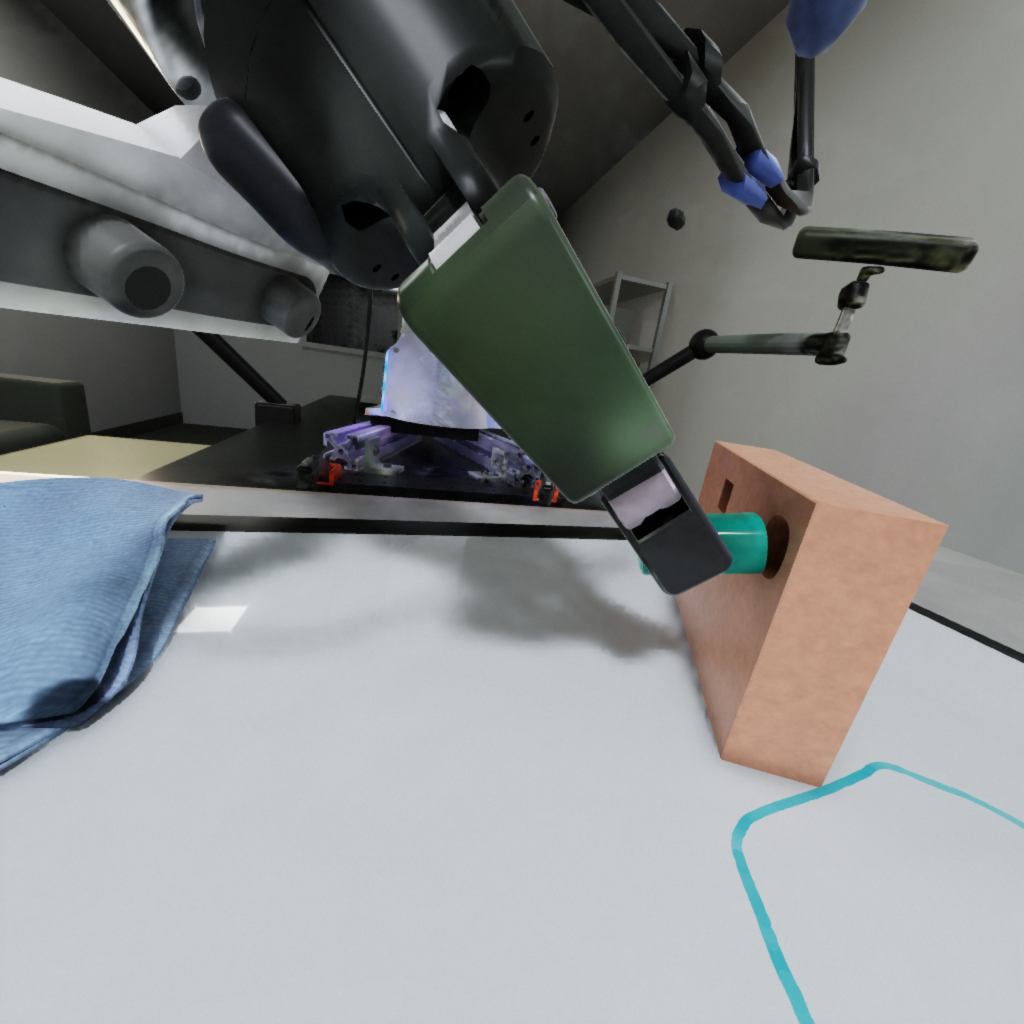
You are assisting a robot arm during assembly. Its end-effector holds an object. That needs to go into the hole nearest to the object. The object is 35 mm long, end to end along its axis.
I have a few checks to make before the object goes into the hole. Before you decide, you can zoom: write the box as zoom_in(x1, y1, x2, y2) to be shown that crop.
zoom_in(690, 470, 810, 590)
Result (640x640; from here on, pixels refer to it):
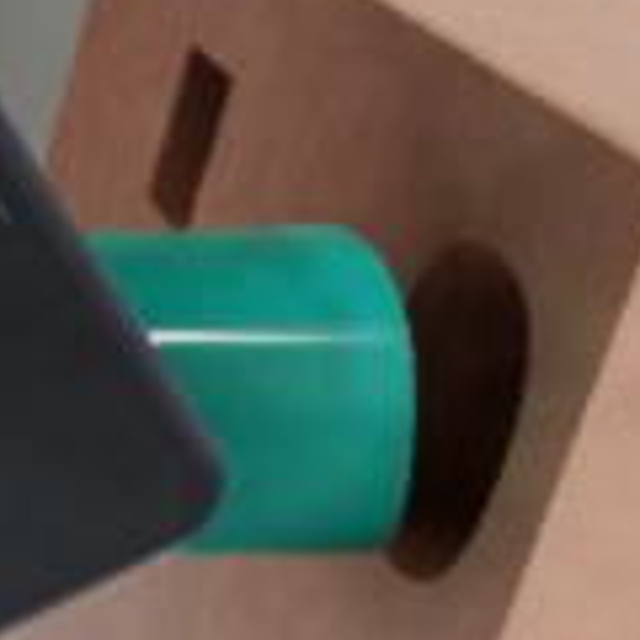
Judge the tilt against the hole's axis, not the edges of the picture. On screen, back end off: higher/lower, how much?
Lower, 13.4°
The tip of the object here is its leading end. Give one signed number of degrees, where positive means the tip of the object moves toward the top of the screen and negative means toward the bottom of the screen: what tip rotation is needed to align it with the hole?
-13.4
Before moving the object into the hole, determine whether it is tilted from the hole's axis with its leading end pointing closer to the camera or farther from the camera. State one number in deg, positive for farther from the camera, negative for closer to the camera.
-0.6
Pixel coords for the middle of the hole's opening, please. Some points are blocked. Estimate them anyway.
(439, 408)
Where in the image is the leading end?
(353, 387)
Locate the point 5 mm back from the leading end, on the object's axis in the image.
(260, 389)
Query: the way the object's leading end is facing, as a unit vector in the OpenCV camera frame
[0.98, -0.04, -0.19]
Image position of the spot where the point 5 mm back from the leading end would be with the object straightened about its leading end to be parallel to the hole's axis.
(262, 369)
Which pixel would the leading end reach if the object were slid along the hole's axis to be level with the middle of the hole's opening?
(426, 401)
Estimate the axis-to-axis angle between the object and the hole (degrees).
13.4 deg
